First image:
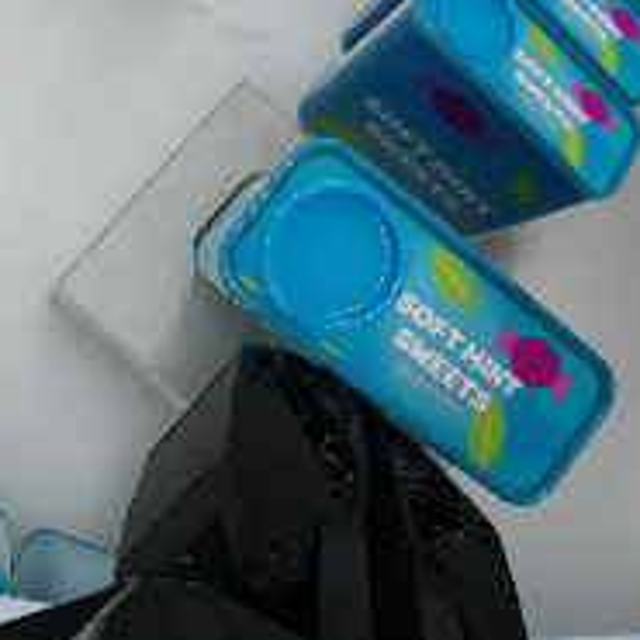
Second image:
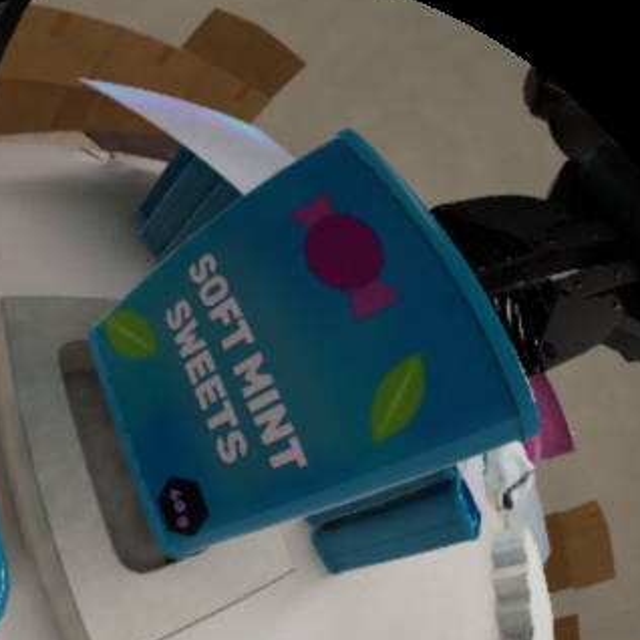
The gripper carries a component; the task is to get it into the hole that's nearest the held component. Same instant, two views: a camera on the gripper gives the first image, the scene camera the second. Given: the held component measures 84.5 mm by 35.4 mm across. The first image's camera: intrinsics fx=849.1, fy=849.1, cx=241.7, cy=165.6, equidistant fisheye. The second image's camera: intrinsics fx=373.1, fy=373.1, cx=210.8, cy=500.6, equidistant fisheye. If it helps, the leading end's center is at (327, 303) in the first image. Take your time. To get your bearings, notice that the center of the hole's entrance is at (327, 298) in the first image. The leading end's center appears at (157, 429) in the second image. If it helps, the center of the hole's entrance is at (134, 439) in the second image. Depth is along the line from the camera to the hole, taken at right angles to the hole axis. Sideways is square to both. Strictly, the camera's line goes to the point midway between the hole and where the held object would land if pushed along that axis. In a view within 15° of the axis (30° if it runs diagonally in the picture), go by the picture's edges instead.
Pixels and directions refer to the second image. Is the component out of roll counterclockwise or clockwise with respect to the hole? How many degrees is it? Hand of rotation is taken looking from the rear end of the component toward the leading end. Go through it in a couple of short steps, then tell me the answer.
Across its leading end, its midline runs from (121, 328) to (201, 549)
Matched to the hole, that would run from (125, 329) to (198, 551)
So it's rolled about 3° counterclockwise
Answer: 3° counterclockwise
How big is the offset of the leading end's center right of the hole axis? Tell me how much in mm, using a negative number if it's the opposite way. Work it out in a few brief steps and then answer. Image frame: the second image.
Leading end at (157, 429), hole at (134, 439)
Gap along the axis ≈ 9.2 mm
Pushed straight in, it lands at (145, 441)
Its miss has a component of 9.8 px right
Scale that way ≈ 2.82 px/mm
Offset = 9.8 / 2.82 = 3.5 mm
Answer: 3.5
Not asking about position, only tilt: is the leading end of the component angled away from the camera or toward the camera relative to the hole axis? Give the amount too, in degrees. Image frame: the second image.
10° toward
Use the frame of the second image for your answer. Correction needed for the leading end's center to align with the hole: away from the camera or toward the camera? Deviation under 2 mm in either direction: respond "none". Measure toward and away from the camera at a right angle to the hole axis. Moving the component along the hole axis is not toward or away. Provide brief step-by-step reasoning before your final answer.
The second image: leading end at (157, 429), hole at (134, 439)
The first image: leading end at (327, 303), hole at (327, 298)
Let g be the gap along the axis, d the offset away from the second image's camera, and s the offset to the right in the second image
s ≈ 3.5 mm
In the second image it looks 7.8 mm out along the axis: 0.59 g + 0.81 d - 0.02 s = 7.8
In the first image it looks 1.5 mm across the axis (down is positive): 0.93 d - 0.37 s = 1.5
Solving: g = 9.2 mm, d = 3.0 mm
Answer: toward
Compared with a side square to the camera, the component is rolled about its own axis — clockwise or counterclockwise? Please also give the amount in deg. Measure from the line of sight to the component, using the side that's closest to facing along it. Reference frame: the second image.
20° clockwise
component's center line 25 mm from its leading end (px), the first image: (346, 308)
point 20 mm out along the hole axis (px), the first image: (353, 291)
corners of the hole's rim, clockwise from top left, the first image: (261, 158), (458, 337), (392, 434), (180, 251)
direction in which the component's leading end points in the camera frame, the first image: [-0.10, 0.10, 0.99]
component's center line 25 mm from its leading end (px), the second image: (212, 394)
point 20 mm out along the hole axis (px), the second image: (160, 411)
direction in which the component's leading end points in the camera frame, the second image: [-0.73, 0.30, 0.61]
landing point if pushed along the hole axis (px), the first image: (316, 306)
